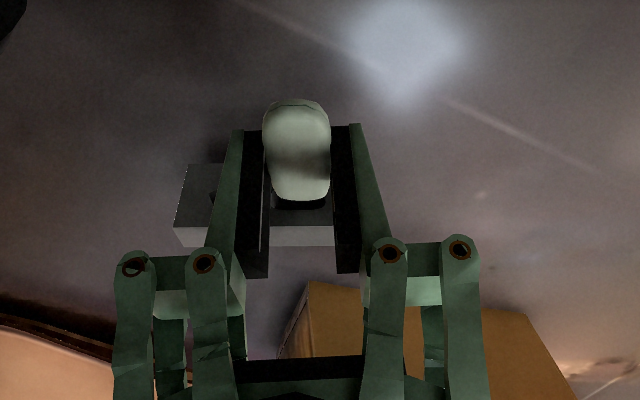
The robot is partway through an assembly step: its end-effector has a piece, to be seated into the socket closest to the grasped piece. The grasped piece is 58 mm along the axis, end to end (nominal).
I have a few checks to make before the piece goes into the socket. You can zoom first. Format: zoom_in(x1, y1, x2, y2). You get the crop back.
zoom_in(190, 60, 410, 280)
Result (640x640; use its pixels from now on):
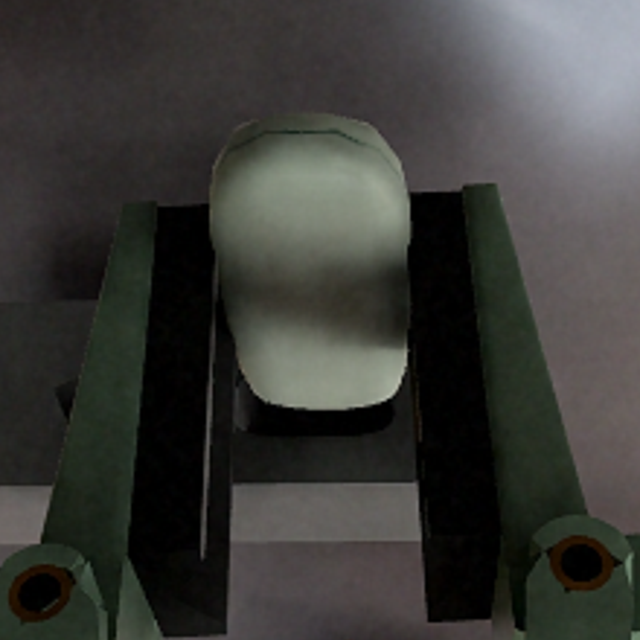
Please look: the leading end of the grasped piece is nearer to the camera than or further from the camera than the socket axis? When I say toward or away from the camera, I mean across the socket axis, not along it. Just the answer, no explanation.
Nearer
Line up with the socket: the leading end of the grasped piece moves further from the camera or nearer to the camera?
Further
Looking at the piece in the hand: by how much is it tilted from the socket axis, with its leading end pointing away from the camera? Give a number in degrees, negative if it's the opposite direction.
4
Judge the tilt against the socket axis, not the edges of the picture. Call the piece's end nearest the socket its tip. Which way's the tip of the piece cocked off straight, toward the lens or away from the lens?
Away
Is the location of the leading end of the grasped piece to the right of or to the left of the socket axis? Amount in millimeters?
Right, 2.2 mm
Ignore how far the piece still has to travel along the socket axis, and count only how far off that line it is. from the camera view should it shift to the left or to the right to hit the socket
to the left
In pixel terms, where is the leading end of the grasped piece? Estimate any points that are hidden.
(328,398)
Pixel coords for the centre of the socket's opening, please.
(314,401)
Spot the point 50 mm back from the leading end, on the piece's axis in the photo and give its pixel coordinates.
(306,180)
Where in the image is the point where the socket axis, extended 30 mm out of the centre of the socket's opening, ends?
(298,279)
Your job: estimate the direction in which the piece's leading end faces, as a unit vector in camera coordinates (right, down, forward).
[0.01, 0.51, 0.86]
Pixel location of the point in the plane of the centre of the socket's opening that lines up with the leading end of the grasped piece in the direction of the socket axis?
(330,422)
